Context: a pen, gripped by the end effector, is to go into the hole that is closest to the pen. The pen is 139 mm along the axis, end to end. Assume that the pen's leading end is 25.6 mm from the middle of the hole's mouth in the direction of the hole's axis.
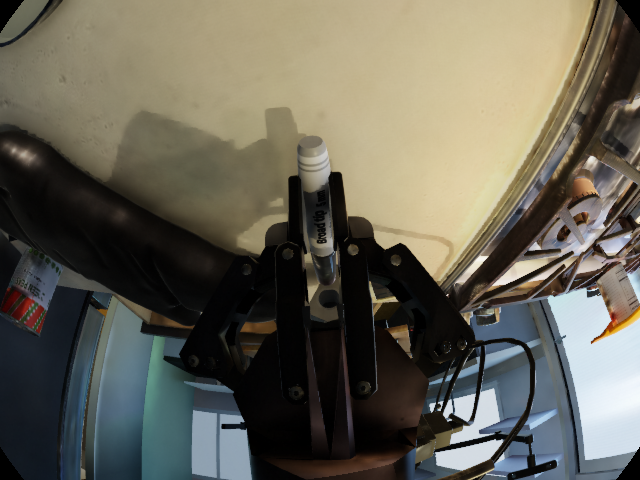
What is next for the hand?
Swing the pen's rear end 3° farther from the camera, pivoting on its leading end. Move the pen 7.8 mm closer to the camera. Then push it straight in.
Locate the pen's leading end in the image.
x=326, y=278
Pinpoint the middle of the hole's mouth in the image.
x=329, y=298
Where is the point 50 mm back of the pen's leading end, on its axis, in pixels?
x=322, y=247
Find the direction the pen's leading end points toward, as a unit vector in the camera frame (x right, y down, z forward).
[0.07, 0.57, 0.82]
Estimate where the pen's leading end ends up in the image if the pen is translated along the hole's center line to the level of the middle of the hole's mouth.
x=328, y=291
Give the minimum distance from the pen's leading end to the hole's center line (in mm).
7.8 mm
